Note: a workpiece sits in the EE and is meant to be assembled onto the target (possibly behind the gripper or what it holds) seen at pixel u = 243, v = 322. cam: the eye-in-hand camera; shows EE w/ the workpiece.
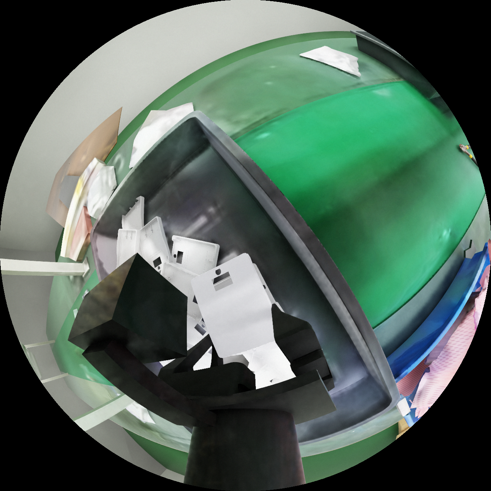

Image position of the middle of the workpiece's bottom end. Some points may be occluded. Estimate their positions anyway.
(235, 307)
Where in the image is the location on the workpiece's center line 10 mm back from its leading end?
(232, 307)
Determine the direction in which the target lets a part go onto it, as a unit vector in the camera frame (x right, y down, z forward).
[0.28, 0.08, 0.96]
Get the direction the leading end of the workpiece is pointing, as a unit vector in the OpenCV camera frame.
[0.26, 0.28, 0.92]
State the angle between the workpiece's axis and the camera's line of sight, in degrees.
19°
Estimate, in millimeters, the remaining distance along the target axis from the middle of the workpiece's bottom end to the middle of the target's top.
Hard to tell at this size: about 12 to 34 mm. A closer look would settle it.
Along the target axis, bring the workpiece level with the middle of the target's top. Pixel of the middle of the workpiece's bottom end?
(244, 300)
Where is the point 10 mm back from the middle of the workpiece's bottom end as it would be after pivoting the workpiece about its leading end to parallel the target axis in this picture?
(232, 309)
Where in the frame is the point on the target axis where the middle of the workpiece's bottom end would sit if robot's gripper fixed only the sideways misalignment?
(235, 331)
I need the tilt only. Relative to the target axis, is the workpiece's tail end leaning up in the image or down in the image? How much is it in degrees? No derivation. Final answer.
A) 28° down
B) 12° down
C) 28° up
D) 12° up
D
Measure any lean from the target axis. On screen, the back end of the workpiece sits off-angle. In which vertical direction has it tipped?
Up
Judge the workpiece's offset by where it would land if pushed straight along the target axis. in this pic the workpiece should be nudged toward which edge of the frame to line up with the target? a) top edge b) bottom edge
b
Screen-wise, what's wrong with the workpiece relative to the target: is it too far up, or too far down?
It's too far up on the screen.
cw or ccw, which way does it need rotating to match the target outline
cw
